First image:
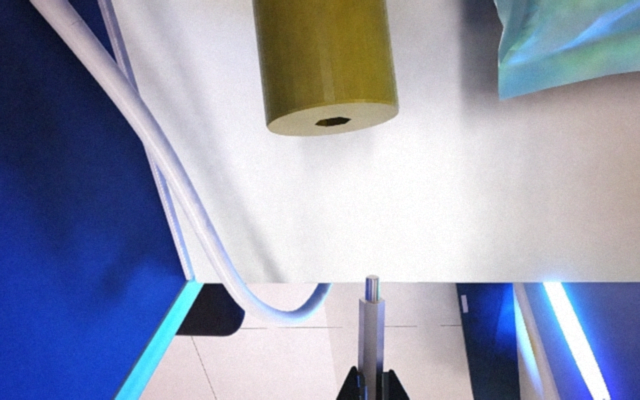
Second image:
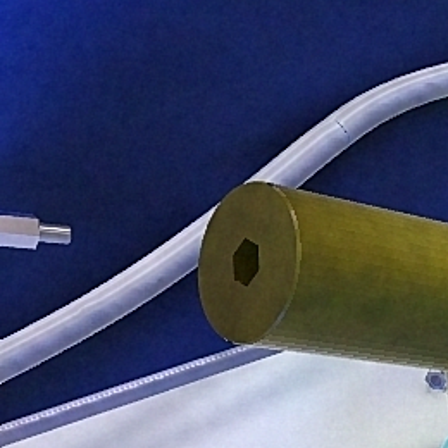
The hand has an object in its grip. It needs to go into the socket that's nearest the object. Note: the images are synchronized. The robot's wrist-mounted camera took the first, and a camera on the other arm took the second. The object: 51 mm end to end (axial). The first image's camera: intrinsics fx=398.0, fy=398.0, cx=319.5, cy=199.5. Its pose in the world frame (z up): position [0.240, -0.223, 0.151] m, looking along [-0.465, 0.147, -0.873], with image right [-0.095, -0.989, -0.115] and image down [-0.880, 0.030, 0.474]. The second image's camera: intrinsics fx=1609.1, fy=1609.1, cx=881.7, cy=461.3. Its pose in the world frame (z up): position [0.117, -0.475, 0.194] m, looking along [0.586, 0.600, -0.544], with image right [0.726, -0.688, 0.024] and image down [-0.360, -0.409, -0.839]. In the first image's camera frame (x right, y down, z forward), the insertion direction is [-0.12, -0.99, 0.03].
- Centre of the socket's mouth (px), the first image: [332, 122]
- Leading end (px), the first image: [372, 276]
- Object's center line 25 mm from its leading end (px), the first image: [370, 386]
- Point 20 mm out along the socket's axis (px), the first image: [343, 212]
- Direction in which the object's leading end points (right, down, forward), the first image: [0.01, -0.99, -0.11]
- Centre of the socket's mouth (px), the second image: [246, 262]
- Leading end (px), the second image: [68, 234]
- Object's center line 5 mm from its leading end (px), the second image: [34, 231]
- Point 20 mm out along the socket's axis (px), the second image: [139, 243]
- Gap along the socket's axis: 34 mm
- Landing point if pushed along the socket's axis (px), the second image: [260, 268]
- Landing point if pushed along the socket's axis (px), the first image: [353, 118]
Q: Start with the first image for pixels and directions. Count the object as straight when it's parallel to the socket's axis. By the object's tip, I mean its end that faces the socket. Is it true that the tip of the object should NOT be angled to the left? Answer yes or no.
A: no
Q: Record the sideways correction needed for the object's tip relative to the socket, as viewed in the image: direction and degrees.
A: Left, 8°
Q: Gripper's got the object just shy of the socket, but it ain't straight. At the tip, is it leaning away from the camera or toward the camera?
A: Toward
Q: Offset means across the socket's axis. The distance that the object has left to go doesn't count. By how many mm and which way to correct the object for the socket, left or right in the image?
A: 5 mm left
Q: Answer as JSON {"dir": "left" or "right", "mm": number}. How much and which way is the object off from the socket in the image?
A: {"dir": "right", "mm": 5}
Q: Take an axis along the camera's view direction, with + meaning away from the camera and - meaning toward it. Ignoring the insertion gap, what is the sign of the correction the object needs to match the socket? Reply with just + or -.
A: +
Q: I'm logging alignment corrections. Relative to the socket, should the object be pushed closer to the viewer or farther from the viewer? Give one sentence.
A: It should be pushed farther from the viewer.
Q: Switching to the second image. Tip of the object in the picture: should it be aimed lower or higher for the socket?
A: lower
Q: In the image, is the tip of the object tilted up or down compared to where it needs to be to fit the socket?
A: up
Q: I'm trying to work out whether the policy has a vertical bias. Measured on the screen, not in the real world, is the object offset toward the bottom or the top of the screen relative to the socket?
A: Bottom
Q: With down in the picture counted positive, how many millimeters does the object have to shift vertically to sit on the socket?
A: -1 mm
